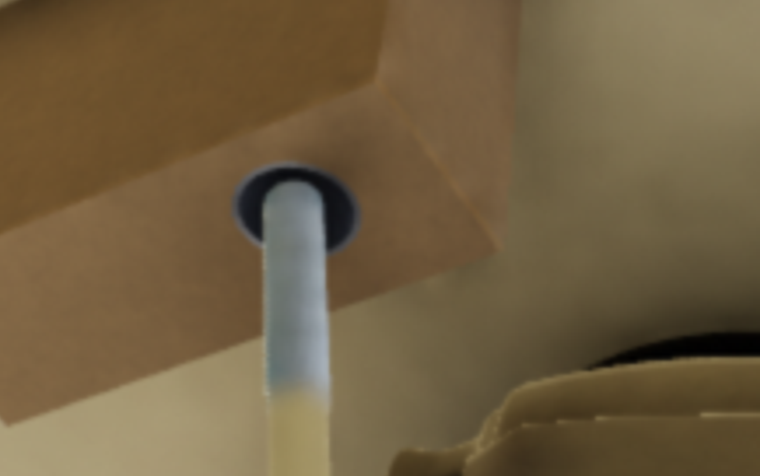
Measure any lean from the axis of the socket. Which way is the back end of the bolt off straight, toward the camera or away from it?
Toward the camera, by 5.7°.
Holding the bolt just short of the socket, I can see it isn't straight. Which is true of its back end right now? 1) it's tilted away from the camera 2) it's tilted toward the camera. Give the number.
2
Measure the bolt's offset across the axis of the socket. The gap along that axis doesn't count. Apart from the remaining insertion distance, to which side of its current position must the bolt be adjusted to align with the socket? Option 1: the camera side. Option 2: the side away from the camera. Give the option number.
2
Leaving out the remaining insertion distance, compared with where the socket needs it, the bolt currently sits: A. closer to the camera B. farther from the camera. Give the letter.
A
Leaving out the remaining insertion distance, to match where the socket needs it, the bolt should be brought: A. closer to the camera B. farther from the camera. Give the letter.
B
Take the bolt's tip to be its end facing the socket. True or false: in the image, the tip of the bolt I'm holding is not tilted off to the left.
False
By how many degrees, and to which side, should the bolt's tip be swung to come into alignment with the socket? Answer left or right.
7.4 degrees, right
